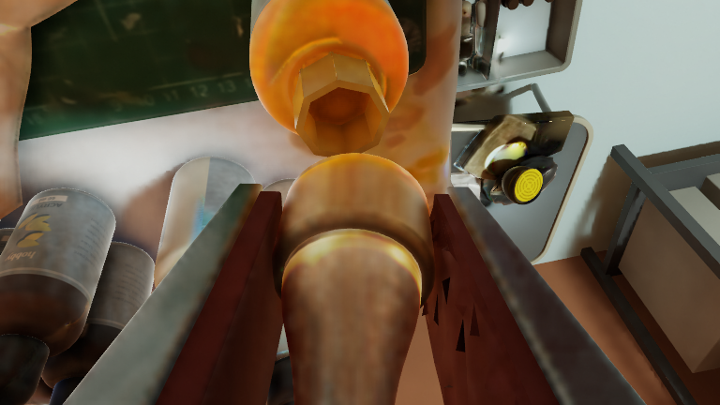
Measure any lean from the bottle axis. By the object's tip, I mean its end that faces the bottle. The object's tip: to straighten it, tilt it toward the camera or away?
Toward, by 9.2°.
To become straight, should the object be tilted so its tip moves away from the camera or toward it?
It should be tilted so its tip moves toward the camera.
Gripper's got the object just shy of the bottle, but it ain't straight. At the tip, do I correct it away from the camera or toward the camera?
Toward
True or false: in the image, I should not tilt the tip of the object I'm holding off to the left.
False
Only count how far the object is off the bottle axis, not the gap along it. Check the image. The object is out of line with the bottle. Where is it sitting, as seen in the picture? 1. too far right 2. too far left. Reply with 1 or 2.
2
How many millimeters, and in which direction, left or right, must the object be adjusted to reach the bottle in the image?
1.1 mm, right
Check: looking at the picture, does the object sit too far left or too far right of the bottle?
Too far left
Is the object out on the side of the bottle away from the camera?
Yes
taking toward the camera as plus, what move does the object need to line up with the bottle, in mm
+3.1 mm
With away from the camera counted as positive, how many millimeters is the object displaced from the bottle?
3.1 mm
